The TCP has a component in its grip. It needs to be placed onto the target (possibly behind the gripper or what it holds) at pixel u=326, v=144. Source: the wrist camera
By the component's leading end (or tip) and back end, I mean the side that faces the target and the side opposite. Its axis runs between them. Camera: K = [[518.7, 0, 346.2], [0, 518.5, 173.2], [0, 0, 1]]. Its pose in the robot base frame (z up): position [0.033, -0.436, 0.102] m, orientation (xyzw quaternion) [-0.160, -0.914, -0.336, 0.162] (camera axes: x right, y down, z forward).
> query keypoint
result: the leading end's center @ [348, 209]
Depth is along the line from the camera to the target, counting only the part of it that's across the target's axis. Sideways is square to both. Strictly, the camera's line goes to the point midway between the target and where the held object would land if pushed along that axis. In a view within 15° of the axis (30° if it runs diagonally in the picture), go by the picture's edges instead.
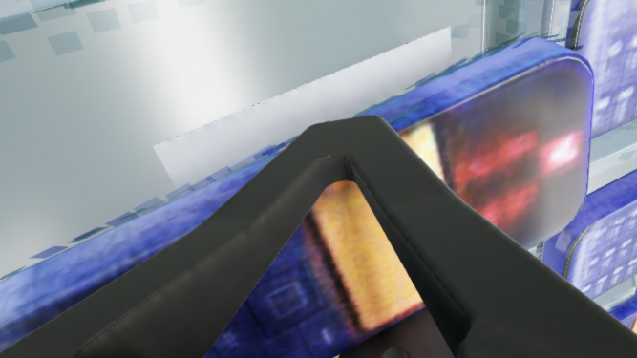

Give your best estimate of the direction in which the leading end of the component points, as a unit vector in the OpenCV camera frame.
[-0.40, -0.50, 0.77]

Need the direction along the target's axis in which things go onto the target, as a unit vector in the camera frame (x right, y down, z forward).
[-0.40, -0.56, 0.72]

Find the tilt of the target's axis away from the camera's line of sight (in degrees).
40°

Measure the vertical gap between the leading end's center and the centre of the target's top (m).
0.0171 m

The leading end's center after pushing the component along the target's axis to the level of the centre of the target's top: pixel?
[321, 168]

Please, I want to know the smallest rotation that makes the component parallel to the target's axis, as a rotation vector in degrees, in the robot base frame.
[-4, 1, 0]

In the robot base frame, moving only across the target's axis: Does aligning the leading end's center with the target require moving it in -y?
Yes

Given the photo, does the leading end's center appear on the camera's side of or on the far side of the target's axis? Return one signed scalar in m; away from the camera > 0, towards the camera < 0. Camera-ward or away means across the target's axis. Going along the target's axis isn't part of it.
0.0056

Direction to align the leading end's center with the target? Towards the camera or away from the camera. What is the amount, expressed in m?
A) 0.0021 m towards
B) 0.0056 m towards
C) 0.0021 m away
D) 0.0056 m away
B

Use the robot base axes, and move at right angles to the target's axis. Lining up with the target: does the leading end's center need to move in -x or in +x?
-x

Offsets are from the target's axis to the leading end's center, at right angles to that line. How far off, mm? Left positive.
4.5 mm

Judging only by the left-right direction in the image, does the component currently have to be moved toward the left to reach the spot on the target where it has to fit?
No

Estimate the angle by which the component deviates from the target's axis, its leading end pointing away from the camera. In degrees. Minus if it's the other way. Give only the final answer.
4

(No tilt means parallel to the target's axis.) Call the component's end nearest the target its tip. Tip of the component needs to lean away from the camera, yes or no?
No

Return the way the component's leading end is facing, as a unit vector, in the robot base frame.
[0.01, 0.08, -1.00]

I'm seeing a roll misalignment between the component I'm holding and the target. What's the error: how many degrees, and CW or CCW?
2° CCW

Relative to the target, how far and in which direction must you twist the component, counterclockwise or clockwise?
Twist it 2° clockwise.

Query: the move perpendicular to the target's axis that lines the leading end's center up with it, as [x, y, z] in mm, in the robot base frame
[-3.0, -6.6, 0.0]

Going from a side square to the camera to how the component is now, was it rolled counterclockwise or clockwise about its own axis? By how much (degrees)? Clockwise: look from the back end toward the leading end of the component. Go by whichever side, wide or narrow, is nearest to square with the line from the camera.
Clockwise, 13°
